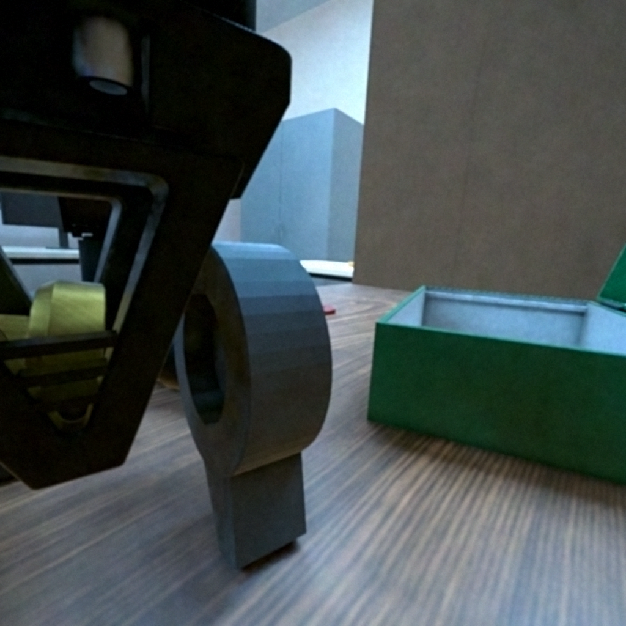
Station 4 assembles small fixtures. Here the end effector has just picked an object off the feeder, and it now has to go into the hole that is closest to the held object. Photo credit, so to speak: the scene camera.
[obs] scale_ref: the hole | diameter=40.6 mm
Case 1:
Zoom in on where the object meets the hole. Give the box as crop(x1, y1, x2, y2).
crop(0, 210, 350, 560)
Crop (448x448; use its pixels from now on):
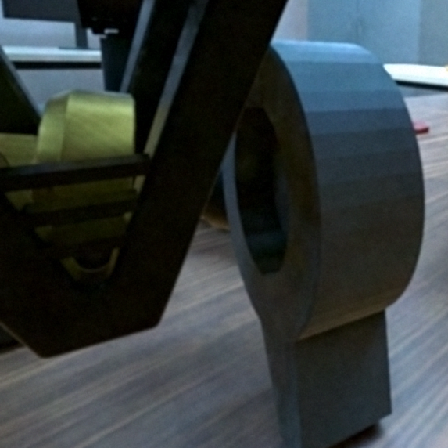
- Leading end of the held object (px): (121, 198)
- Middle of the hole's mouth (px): (256, 188)
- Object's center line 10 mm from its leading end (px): (53, 198)
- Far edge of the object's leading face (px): (114, 199)
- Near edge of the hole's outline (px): (287, 185)
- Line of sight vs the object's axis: 86 deg
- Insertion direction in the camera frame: [0.82, -0.07, 0.57]
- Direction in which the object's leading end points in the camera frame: [0.81, 0.08, 0.58]
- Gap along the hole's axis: 26.8 mm
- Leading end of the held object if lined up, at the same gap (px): (121, 207)
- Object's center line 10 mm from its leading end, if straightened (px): (53, 206)
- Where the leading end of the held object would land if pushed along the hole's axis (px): (264, 179)
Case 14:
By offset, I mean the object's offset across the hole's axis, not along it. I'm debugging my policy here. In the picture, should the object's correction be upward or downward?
Downward
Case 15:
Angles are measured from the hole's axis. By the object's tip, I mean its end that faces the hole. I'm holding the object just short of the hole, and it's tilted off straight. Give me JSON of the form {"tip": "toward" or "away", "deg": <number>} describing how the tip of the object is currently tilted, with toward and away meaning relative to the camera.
{"tip": "away", "deg": 2}
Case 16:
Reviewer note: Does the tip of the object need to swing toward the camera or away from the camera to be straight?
The tip needs to swing 2° toward the camera.
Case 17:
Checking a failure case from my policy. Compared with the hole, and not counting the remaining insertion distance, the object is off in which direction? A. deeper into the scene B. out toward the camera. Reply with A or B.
B
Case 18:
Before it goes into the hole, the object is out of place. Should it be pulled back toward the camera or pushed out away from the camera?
Pushed out
